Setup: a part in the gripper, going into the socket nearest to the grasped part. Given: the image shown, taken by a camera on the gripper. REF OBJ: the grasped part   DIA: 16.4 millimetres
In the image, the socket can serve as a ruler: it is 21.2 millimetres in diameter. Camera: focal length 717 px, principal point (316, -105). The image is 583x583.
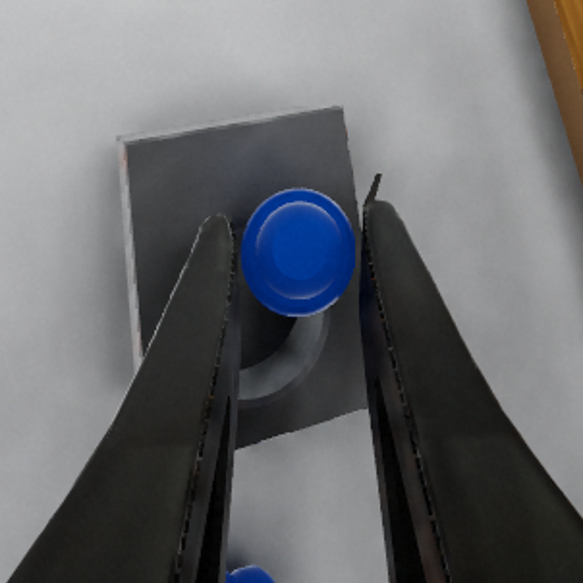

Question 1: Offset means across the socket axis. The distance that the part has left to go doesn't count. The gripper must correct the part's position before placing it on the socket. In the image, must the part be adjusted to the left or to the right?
To the left

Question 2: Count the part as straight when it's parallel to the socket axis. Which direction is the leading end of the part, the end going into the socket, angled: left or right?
right

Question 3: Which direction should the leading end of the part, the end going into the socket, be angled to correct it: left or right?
left

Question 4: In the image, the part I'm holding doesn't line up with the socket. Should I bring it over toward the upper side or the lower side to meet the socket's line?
lower

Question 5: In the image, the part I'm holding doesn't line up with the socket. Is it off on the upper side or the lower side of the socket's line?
upper

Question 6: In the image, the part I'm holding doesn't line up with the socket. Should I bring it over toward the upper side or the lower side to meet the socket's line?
lower

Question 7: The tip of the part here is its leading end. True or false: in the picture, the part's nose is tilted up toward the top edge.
False
